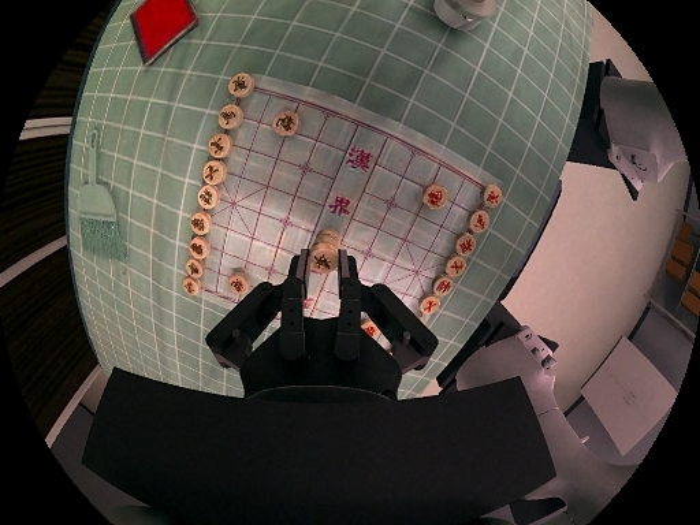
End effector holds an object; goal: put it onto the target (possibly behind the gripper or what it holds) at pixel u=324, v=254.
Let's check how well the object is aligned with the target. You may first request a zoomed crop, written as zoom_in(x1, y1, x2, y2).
zoom_in(240, 190, 380, 330)
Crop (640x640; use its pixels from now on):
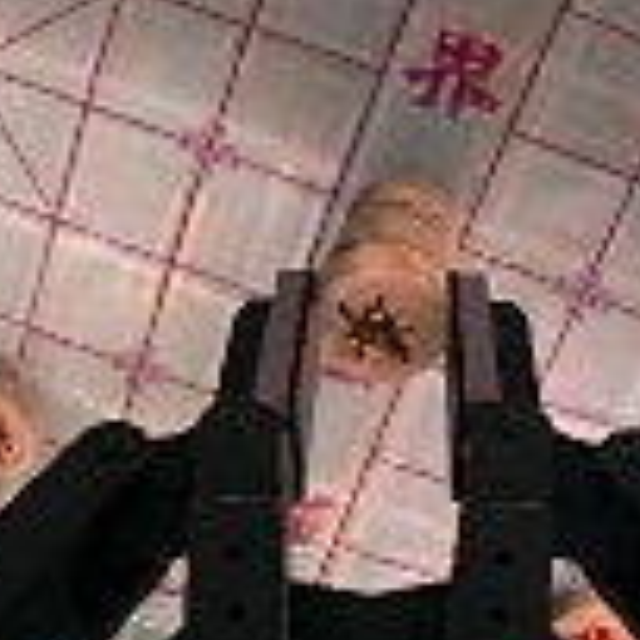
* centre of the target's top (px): (383, 293)
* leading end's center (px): (382, 298)
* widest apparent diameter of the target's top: 132 px
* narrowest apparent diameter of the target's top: 121 px
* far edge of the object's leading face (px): (370, 351)
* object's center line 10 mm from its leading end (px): (381, 331)
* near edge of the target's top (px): (396, 232)
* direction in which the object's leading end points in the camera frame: [-0.06, -0.60, 0.80]

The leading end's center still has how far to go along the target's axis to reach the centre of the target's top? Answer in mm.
Hard to tell from this far: roughly 0 to 21 mm. A closer look would help.
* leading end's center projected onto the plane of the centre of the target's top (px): (385, 286)
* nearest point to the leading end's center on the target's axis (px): (380, 306)

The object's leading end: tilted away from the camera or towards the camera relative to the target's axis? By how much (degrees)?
Hard to tell from this view: probably between 19° towards and 11° away. I'd look again from closer, or from another side.

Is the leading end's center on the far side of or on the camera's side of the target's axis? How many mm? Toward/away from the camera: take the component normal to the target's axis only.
camera's side, 1.6 mm

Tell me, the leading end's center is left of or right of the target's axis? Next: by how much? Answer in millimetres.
0.0 mm
